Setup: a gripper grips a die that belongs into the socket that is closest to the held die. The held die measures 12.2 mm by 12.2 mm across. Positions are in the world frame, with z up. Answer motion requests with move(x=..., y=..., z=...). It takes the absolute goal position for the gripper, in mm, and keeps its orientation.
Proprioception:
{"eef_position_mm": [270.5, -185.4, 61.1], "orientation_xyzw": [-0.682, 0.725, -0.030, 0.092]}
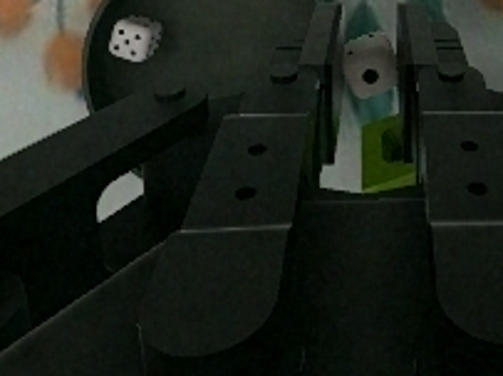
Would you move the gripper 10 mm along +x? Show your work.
Now at [270.5, -185.4, 61.1]
Move by [10.0, 0.0, 0.0]
x: 270.5 + 10.0 = 280.5
y: -185.4 + 0.0 = -185.4
z: 61.1 + 0.0 = 61.1
Answer: move(x=280.5, y=-185.4, z=61.1)
